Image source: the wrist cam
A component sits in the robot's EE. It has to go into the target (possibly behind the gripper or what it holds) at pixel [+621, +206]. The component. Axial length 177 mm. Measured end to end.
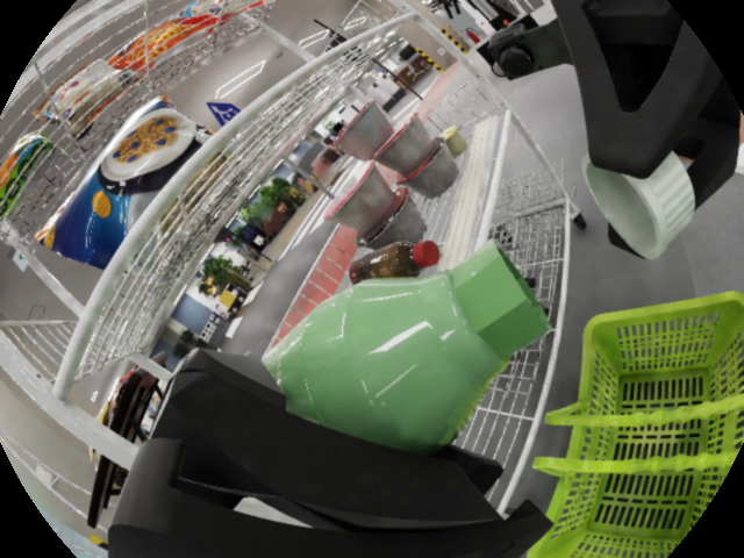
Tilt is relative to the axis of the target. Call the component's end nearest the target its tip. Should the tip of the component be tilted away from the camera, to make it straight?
Yes

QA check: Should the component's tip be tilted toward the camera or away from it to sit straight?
The tip should be tilted 2° away from the camera.

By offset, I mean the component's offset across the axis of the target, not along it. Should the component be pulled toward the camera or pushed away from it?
pushed
